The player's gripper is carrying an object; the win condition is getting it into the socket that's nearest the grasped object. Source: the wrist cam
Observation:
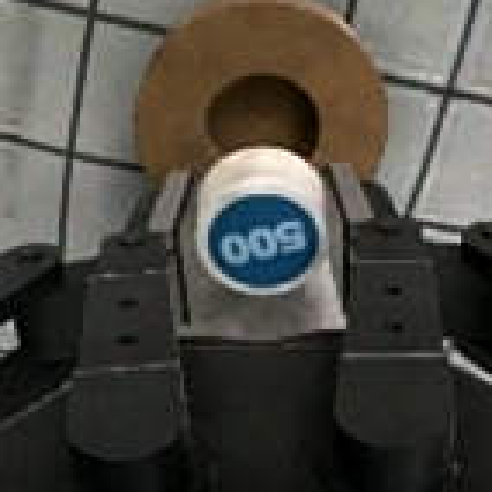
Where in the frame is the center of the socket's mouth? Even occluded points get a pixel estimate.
(261, 129)

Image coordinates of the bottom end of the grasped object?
(262, 205)

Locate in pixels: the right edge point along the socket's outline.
(320, 126)

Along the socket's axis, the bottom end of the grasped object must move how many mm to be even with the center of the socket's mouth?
Unclear from this far: roughly 22 to 41 mm. A closer look would help.

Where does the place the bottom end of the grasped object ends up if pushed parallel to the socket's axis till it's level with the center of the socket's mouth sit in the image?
(259, 157)

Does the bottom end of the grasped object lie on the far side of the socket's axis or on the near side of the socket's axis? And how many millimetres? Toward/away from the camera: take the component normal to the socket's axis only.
far side, 8.4 mm

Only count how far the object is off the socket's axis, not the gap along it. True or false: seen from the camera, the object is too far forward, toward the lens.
False

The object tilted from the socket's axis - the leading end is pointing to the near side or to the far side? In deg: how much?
0°

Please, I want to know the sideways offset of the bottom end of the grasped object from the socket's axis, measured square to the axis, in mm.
8.5 mm

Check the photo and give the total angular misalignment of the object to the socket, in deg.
1°
